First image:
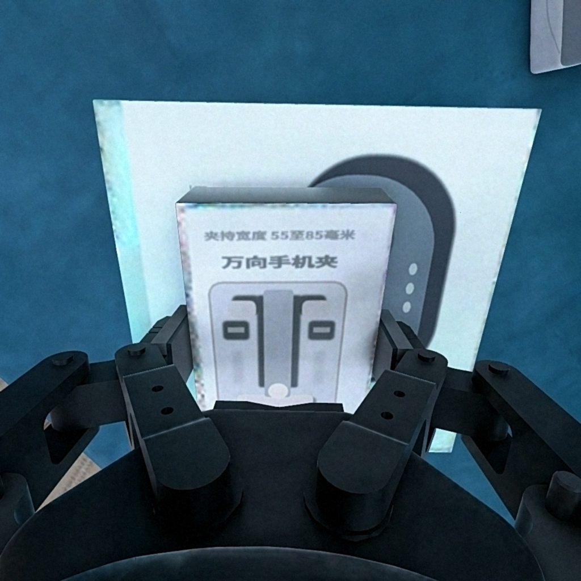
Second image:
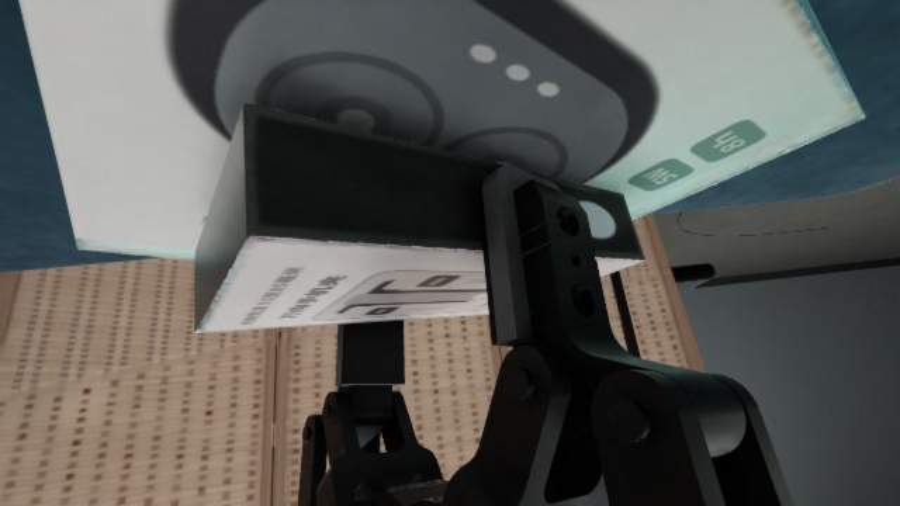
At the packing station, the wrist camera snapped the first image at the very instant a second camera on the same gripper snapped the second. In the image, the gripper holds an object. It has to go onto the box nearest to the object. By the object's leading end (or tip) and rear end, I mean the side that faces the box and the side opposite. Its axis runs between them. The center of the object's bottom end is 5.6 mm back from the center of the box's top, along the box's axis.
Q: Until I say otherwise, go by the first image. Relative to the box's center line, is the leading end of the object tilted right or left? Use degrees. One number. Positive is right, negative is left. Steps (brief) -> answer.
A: Leading end at (283, 317)
20 mm back along its center line: (282, 344)
If it were straight, that would be at (281, 341)
The difference has a component of 0.2 px right
At about 2.61 px/mm, that's 0.2 / 2.61 = 0.1 mm
Its rear end leans asin(0.1 / 20) = 0° that way
=> 0
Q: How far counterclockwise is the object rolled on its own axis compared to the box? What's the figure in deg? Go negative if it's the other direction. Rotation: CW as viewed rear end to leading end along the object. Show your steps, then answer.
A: Across its leading end, its midline runs from (201, 315) to (365, 318)
Matched to the box, that would run from (201, 315) to (365, 319)
So it's rolled about 0°
=> 0
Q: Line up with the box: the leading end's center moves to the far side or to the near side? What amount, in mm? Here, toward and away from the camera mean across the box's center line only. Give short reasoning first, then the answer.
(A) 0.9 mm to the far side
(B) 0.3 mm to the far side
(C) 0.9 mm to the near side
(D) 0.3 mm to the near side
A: The first image: leading end at (283, 317), box at (307, 309)
The second image: leading end at (422, 221), box at (436, 189)
Let g be the gap along the axis, d the offset away from the first image's camera, and s the offset to the right in the first image
s ≈ -10.4 mm
In the first image it looks 2.6 mm out along the axis: 0.44 g + 0.9 d + 0.06 s = 2.6
In the second image it looks 9.2 mm out along the axis: 0.88 g + 0.28 d - 0.39 s = 9.2
Solving: g = 5.6 mm, d = 0.9 mm
=> C
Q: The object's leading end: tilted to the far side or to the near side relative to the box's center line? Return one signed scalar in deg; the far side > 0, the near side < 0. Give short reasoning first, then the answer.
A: If it were straight, the object would be seen about 27° from end-on
It's seen about 32° from end-on
Its rear end leans 32 - 27 = 5° to the far side, so its leading end points to the near side
=> -5
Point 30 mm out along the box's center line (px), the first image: (309, 345)
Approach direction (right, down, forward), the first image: [0.01, -0.39, 0.92]
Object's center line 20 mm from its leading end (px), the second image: (432, 285)
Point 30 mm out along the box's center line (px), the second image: (447, 290)
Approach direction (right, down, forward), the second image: [-0.11, -0.93, 0.34]
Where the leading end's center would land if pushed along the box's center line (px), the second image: (420, 205)
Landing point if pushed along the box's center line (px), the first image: (283, 311)
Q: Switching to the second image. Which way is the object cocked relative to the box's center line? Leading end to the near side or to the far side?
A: Near side
